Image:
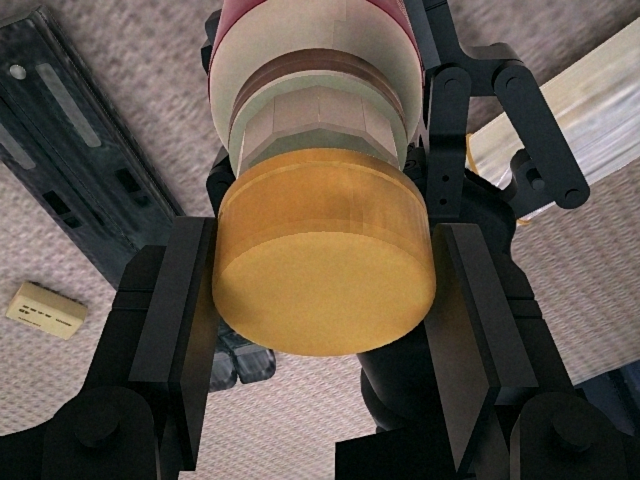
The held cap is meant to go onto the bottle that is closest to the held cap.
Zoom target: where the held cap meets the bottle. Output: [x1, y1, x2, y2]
[180, 70, 470, 360]
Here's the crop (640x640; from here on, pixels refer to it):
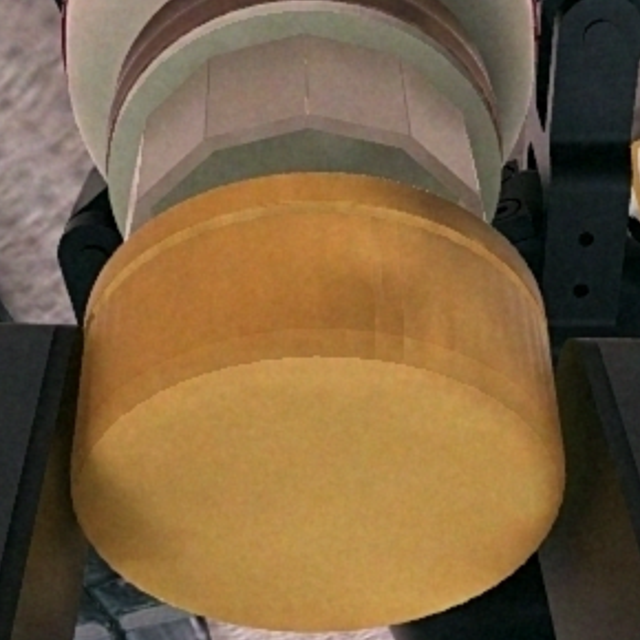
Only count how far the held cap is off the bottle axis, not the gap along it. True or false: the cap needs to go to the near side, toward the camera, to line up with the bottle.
True
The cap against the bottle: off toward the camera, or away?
away
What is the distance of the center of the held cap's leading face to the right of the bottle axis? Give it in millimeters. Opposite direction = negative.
0.4
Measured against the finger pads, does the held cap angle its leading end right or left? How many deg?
0°
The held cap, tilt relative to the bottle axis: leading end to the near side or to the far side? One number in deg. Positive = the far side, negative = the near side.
-7
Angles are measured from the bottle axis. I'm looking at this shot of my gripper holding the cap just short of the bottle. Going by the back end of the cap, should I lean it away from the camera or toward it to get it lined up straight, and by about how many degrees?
Toward the camera, 7°
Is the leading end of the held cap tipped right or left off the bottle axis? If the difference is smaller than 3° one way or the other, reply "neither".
neither
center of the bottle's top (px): (308, 275)
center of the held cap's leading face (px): (315, 345)
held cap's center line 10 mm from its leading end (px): (316, 435)
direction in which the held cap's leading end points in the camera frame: [-0.01, -0.76, 0.65]
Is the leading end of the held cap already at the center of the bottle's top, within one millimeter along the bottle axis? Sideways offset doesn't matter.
no
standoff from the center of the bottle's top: 7.7 mm
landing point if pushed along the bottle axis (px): (312, 289)
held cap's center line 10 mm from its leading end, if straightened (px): (318, 426)
